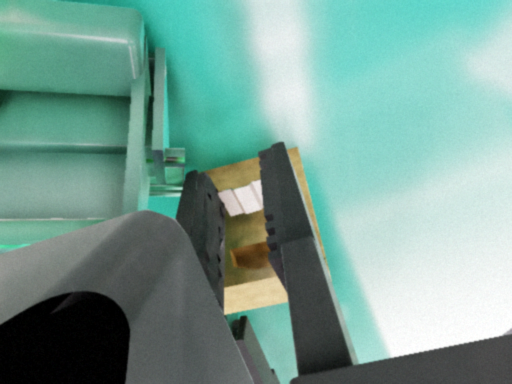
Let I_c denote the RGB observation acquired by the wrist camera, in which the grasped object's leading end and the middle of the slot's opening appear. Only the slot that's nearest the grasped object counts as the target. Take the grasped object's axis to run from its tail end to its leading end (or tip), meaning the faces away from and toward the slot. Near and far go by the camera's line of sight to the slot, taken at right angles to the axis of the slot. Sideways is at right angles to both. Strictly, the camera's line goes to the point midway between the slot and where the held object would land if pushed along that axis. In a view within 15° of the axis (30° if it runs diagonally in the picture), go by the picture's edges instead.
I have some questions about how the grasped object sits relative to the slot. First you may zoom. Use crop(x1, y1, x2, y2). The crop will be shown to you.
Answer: crop(200, 150, 330, 280)
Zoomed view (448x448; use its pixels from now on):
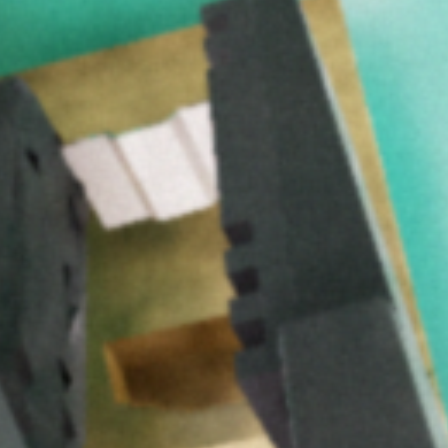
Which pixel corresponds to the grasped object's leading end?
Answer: (193, 198)
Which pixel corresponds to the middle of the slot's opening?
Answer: (226, 358)
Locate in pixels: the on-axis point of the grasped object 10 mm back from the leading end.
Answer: (151, 116)
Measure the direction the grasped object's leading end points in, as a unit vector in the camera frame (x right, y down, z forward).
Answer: [0.34, 0.70, 0.63]
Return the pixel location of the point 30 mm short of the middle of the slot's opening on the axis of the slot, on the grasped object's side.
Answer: (130, 181)
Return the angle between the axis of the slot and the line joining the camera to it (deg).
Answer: 28°
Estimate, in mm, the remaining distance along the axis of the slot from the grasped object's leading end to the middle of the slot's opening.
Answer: 12.5 mm
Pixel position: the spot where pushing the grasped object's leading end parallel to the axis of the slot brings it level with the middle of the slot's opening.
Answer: (226, 267)
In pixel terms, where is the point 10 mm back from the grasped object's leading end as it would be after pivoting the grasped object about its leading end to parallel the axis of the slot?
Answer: (162, 133)
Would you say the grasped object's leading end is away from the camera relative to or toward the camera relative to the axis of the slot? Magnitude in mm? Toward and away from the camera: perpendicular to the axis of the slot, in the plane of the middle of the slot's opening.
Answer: away, 8.6 mm
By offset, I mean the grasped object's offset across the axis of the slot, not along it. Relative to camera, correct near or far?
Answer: Near
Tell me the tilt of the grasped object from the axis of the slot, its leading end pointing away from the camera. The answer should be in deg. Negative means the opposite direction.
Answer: -14
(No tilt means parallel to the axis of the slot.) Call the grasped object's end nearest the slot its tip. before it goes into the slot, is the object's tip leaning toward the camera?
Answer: yes
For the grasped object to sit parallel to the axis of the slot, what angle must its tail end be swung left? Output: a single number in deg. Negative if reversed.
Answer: -1
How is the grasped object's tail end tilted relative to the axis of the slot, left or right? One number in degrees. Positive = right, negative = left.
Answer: -1
